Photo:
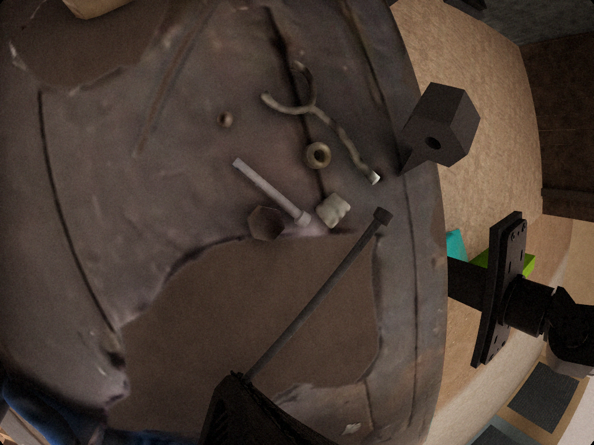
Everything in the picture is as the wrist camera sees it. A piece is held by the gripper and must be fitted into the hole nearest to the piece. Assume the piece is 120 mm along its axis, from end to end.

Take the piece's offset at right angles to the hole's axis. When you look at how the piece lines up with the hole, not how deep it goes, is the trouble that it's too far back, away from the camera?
No

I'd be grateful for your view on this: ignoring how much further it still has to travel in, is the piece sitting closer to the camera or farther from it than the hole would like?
closer

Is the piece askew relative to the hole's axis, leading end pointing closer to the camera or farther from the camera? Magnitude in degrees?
5° closer

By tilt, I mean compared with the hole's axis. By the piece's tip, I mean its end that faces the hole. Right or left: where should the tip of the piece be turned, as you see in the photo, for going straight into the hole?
left

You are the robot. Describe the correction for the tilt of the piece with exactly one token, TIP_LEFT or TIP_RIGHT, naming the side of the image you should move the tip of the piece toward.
TIP_LEFT

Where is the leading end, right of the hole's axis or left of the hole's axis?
left

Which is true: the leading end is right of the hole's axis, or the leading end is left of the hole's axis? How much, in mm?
4 mm left

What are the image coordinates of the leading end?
(385, 211)

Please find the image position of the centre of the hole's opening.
(432, 143)

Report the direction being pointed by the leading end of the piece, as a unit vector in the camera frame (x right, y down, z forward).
[0.60, -0.80, -0.03]

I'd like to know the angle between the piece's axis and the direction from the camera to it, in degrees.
78

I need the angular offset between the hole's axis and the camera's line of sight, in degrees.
54

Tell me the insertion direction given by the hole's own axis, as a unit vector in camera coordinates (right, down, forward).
[0.56, -0.82, 0.08]

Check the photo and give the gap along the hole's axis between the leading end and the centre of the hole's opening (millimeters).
43

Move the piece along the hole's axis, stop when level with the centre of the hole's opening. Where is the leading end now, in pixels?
(428, 133)

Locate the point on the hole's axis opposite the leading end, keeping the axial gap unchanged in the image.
(392, 219)
